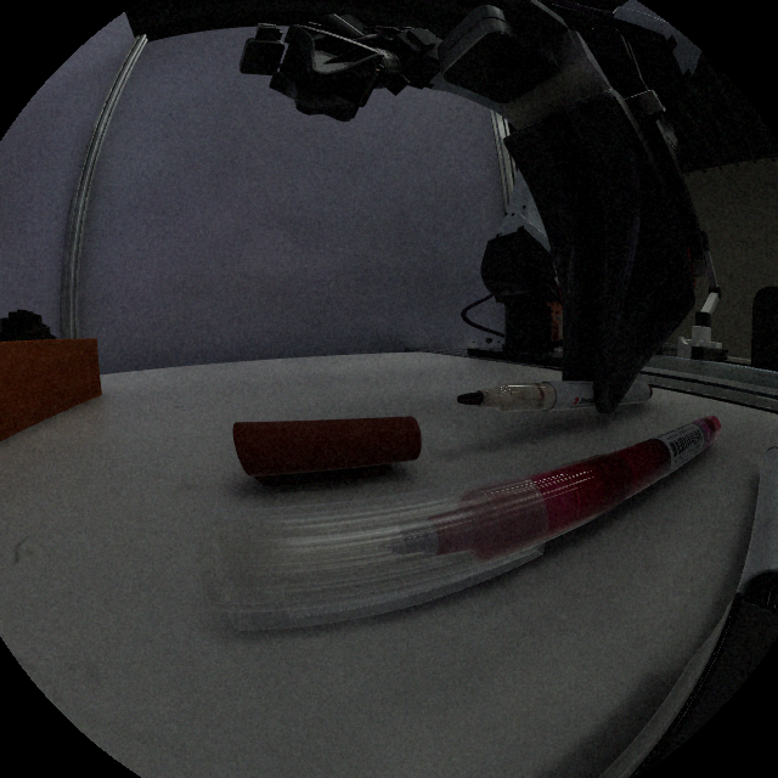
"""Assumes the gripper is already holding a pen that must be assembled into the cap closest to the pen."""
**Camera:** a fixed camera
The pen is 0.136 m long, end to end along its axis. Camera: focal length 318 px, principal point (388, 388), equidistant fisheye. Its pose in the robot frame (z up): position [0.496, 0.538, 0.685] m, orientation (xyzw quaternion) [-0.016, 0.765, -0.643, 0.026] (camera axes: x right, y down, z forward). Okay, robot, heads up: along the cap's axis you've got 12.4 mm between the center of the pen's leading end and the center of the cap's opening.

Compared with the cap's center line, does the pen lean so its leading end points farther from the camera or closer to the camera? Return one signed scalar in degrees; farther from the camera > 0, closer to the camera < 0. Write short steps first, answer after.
Leading end at (457, 399)
50 mm back along its center line: (567, 395)
If it were straight, that would be at (581, 391)
The difference has a component of 13.7 px farther from the camera
At about 2.09 px/mm, that's 13.7 / 2.09 = 6.6 mm
Its tail end leans asin(6.6 / 50) = 8° that way, so its leading end points closer to the camera
So: -8
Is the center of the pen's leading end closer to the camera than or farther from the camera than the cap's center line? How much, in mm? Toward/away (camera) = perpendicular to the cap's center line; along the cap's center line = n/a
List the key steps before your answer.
Leading end at (457, 399), cap at (413, 438)
Gap along the axis ≈ 12.4 mm
Pushed straight in, it lands at (412, 401)
Its miss has a component of 1.8 px closer to the camera
Scale that way ≈ 1.44 px/mm
Offset = 1.8 / 1.44 = 1.2 mm
So: Closer, 1.2 mm
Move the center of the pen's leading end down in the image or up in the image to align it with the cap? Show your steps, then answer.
Leading end at (457, 399), cap at (413, 438)
Gap along the axis ≈ 12.4 mm
Pushed straight in, it lands at (412, 401)
Its miss has a component of 36.1 px up in the image
Scale that way ≈ 4.11 px/mm
Offset = 36.1 / 4.11 = 8.8 mm
So: Down
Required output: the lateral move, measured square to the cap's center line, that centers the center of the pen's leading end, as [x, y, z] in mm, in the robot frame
[-0.2, 1.2, -8.8]
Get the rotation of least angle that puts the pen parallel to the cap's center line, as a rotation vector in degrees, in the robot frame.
[-1, 3, -7]
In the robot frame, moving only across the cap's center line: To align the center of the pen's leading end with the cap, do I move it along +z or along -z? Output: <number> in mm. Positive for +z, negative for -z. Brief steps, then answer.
Move down in the image ≈ 8.8 mm, along [-0.07, 0.27, -0.96]
Move farther from the camera ≈ 1.2 mm, along [0.34, -0.90, -0.27]
z: 8.8 × -0.96 + 1.2 × -0.27 = -8.8 mm
So: -8.8
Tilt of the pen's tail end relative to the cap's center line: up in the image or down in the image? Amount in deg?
Down, 1 degree
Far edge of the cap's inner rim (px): (407, 437)
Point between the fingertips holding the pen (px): (582, 383)
